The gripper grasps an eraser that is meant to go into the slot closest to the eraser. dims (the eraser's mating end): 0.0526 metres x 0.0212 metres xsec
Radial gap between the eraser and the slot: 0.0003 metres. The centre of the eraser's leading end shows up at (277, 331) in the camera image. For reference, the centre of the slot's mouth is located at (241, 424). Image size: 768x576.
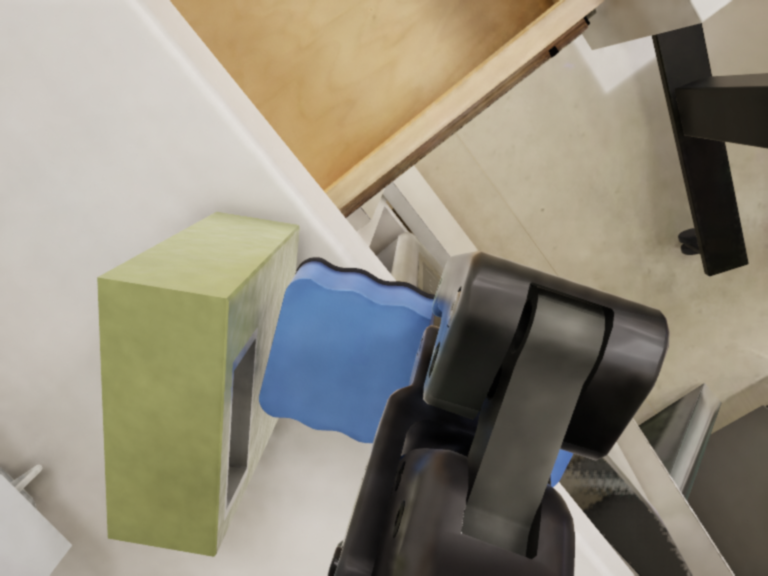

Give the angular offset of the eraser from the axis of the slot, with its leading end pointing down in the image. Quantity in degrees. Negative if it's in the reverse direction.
-6.4
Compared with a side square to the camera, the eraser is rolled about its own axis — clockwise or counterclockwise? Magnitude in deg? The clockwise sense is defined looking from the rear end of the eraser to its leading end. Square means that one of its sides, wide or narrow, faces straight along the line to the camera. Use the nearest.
27.5° counterclockwise
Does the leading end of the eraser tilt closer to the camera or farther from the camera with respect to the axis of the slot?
Closer
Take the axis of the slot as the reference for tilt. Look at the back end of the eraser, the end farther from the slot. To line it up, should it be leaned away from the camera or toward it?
Toward it
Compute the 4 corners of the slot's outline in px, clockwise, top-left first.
(256, 337), (246, 468), (226, 511), (234, 369)
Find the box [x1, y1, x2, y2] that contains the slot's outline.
[226, 337, 256, 511]
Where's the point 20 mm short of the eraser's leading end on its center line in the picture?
(334, 348)
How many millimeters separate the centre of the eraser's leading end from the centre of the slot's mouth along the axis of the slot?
6.3 mm
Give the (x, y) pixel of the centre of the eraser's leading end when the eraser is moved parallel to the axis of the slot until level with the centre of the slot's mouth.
(259, 328)
